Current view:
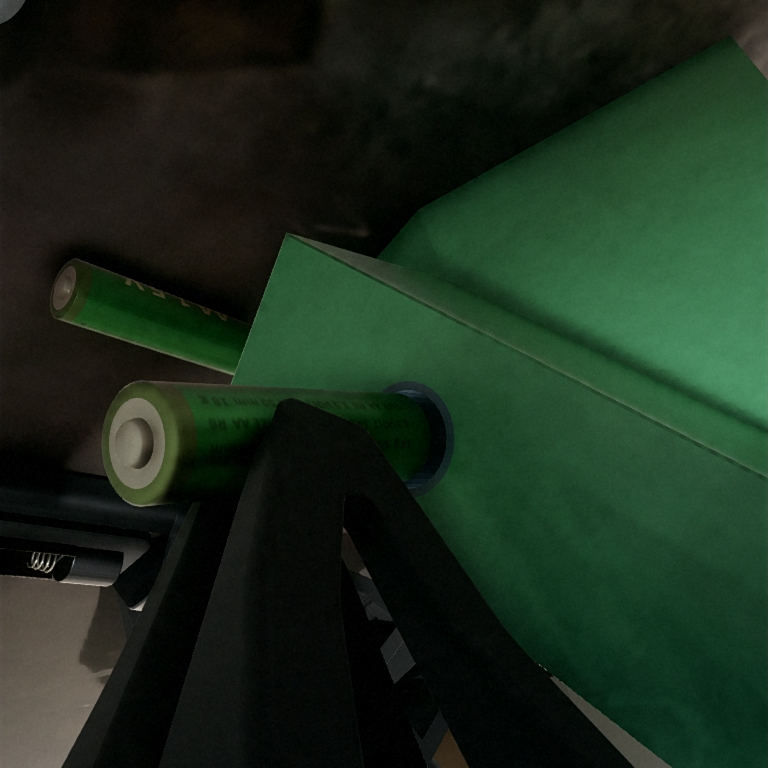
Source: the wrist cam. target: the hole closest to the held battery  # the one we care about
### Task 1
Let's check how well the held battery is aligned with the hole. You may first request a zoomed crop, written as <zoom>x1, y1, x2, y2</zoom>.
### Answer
<zoom>60, 170, 480, 590</zoom>
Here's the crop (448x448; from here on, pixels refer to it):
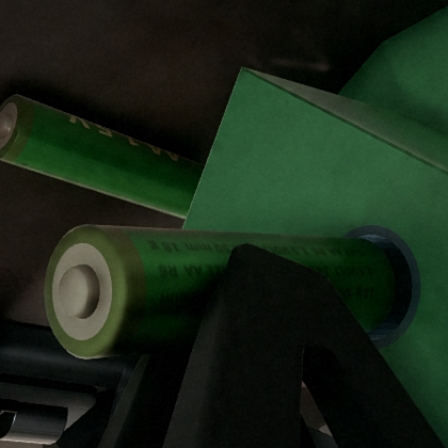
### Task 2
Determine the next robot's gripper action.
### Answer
Move the held battery 1.6 mm toward the camera. Then guide it straight in.
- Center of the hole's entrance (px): (368, 287)
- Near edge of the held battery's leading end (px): (398, 287)
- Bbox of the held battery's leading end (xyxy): [321, 238, 398, 334]
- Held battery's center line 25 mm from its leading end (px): (240, 288)
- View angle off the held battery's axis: 37°
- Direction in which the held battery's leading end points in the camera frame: [0.61, 0.04, 0.79]
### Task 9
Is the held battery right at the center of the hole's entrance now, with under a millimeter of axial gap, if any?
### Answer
Yes
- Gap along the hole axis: 0.4 mm
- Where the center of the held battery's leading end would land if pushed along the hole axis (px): (360, 286)
